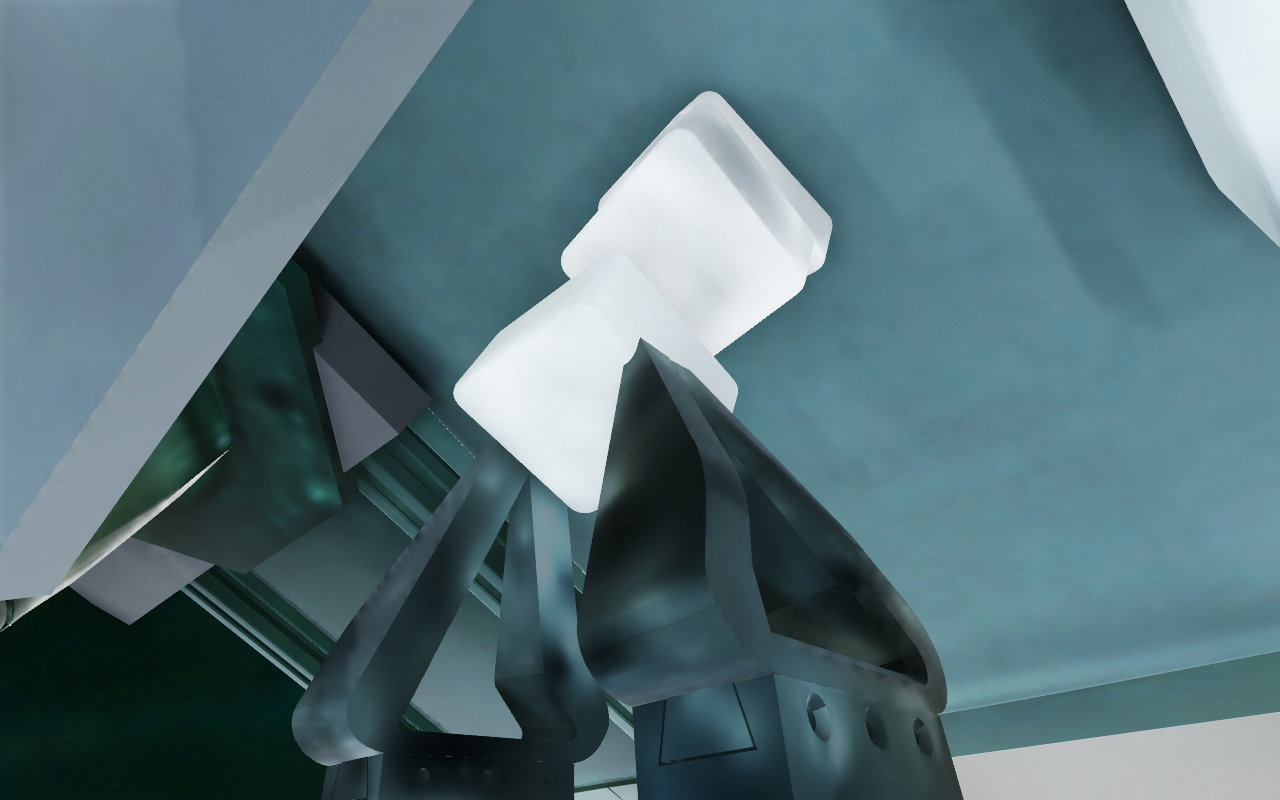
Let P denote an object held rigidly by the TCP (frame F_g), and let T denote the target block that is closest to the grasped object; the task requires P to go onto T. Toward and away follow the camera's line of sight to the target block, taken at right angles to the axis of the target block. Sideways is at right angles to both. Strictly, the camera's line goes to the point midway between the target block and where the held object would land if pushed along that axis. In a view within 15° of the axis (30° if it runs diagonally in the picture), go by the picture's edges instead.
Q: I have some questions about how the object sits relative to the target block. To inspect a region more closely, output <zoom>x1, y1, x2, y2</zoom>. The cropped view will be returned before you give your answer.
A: <zoom>330, 80, 960, 710</zoom>
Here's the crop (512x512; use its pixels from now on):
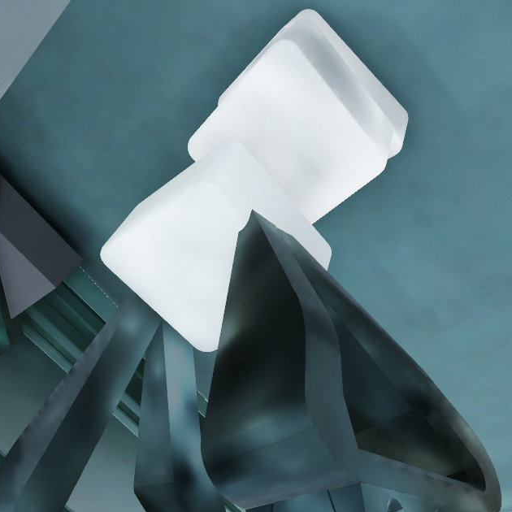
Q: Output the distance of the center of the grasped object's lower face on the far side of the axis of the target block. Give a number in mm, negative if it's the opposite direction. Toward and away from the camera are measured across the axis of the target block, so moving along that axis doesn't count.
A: 23.0
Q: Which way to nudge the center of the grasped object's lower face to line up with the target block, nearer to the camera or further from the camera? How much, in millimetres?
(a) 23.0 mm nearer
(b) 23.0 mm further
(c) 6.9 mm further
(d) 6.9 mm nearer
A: a
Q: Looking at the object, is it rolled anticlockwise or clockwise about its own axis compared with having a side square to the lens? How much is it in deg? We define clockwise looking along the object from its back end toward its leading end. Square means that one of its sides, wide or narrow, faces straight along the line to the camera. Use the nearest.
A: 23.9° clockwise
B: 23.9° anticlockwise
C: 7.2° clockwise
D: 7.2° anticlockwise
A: A
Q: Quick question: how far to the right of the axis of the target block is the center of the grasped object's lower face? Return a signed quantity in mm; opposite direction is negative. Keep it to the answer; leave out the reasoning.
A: -0.6
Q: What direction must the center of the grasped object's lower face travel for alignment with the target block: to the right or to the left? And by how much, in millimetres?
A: Right, 0.6 mm
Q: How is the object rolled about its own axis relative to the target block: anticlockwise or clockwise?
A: Clockwise
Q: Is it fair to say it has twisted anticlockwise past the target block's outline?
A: No
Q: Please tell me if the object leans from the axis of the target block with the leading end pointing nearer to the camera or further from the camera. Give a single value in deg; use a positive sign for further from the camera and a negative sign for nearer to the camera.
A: -1.5
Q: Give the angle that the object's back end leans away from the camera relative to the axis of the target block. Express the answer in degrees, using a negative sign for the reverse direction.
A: 1.5
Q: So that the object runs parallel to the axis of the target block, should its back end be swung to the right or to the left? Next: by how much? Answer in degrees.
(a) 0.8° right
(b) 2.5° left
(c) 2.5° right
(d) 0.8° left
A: b
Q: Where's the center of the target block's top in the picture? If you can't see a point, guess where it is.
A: (281, 154)
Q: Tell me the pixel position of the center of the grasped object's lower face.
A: (231, 230)
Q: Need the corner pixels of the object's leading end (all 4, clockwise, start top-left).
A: (131, 209), (233, 130), (338, 253), (229, 309)
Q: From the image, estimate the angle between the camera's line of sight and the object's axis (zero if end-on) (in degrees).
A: 38.9°
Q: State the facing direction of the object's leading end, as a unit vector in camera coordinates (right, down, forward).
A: [0.27, -0.59, 0.76]
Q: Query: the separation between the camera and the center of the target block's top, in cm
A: 14.4 cm
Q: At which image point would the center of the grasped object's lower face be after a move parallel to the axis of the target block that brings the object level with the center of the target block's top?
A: (239, 217)
